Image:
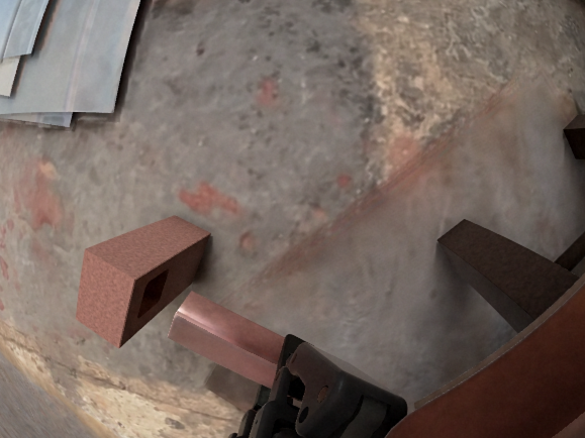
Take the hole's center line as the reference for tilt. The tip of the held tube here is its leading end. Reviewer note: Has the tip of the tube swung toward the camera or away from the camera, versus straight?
The tip has swung 4.4° toward the camera.

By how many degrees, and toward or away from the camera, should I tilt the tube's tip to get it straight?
4.4 degrees, away from the camera.

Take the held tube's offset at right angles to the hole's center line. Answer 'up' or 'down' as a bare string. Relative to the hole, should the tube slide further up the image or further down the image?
up

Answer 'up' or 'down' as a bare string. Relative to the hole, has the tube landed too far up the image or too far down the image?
down

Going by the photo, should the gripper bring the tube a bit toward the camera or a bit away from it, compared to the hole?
A bit toward the camera, 4.3 mm.

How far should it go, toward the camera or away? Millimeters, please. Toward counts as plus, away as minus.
+4.3 mm

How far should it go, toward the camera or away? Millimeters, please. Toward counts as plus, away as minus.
+4.3 mm
